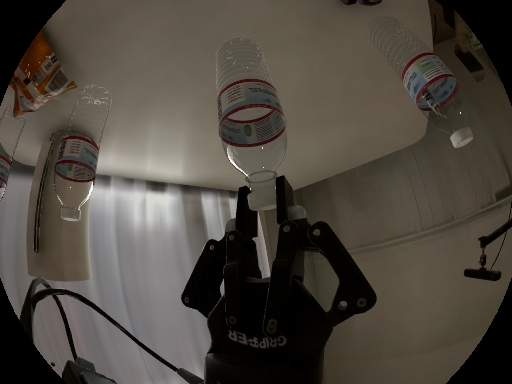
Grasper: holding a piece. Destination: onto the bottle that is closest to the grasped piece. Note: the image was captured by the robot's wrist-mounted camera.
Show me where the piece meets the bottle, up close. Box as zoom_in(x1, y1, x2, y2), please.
zoom_in(230, 140, 330, 240)
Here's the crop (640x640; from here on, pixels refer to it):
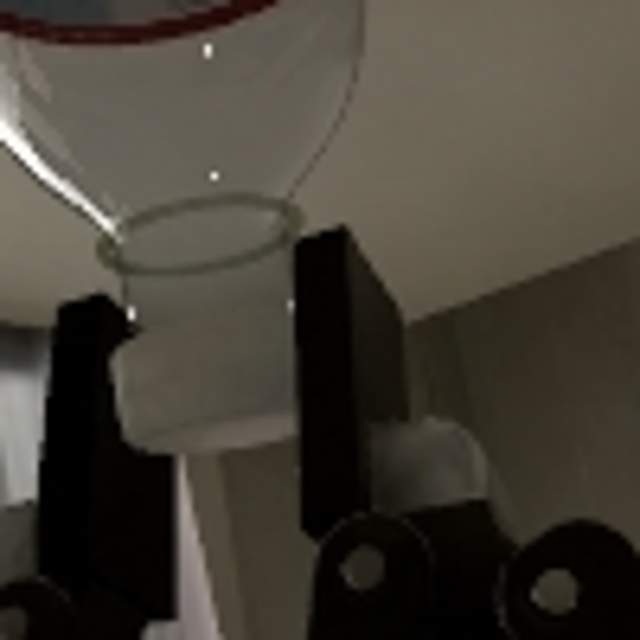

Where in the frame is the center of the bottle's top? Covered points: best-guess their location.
(213, 314)

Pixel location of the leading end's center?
(222, 341)

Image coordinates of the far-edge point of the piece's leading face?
(226, 366)

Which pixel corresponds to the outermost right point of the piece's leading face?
(334, 323)

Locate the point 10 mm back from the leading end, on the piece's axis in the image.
(235, 419)

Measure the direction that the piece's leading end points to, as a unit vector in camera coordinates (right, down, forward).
[-0.15, -0.96, 0.25]

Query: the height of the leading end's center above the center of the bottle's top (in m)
0.0046 m

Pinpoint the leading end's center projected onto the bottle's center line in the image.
(219, 348)

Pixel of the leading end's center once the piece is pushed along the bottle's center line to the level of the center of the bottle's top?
(216, 306)

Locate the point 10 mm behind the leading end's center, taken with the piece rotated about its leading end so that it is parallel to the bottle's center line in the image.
(235, 419)

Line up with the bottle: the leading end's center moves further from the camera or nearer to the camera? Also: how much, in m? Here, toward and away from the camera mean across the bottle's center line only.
Unclear from this view: probably between 0.0010 m further and 0.0140 m further. A closer look or another angle would help.

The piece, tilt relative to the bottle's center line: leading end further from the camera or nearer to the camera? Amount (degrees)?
nearer, 0.8°
